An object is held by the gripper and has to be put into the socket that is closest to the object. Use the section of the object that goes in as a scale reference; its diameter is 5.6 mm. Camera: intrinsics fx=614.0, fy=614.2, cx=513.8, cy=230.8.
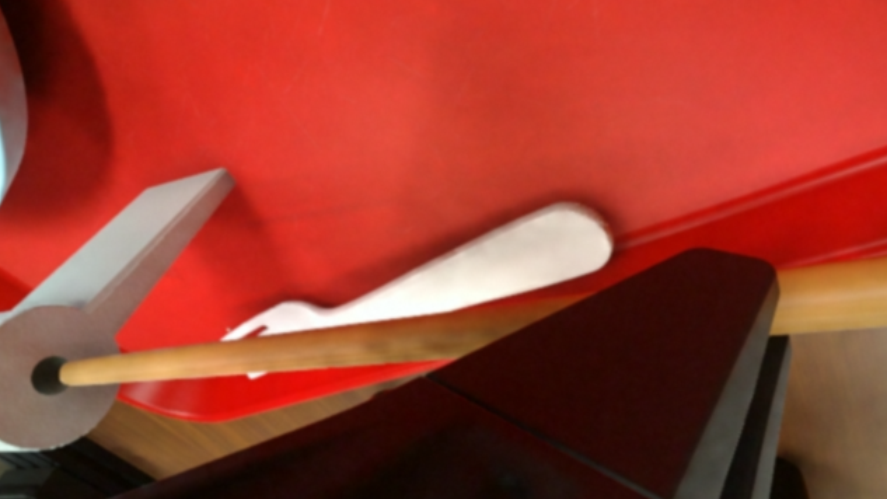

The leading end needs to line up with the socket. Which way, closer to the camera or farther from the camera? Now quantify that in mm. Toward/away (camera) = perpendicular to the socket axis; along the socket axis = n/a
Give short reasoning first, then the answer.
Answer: Leading end at [70, 373], socket at [52, 375]
Gap along the axis ≈ 2.4 mm
Pushed straight in, it lands at [63, 373]
Its miss has a component of 10.5 px farther from the camera
Scale that way ≈ 5.29 px/mm
Offset = 10.5 / 5.29 = 2.0 mm
So: closer, 2.0 mm
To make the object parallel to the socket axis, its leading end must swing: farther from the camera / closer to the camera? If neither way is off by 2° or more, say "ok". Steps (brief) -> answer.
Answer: Leading end at [70, 373]
50 mm back along its center line: [243, 355]
If it were straight, that would be at [241, 357]
The difference has a component of 2.2 px farther from the camera
At about 4.77 px/mm, that's 2.2 / 4.77 = 0.5 mm
Its rear end leans asin(0.5 / 50) = 1° that way, so its leading end points closer to the camera
So: ok
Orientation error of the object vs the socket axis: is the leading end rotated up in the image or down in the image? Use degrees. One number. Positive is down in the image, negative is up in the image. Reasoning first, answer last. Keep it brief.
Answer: Leading end at [70, 373]
50 mm back along its center line: [243, 355]
If it were straight, that would be at [241, 357]
The difference has a component of 2.0 px up in the image
At about 5.82 px/mm, that's 2.0 / 5.82 = 0.3 mm
Its rear end leans asin(0.3 / 50) = 0° that way
So: 0
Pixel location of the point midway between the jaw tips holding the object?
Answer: [735, 284]
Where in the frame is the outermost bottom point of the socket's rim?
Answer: [52, 395]
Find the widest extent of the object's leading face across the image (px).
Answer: 28 px
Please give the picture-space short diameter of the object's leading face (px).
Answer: 24 px
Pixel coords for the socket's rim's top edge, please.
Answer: [53, 355]
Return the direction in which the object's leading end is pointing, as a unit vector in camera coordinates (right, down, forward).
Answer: [-0.90, 0.16, 0.41]
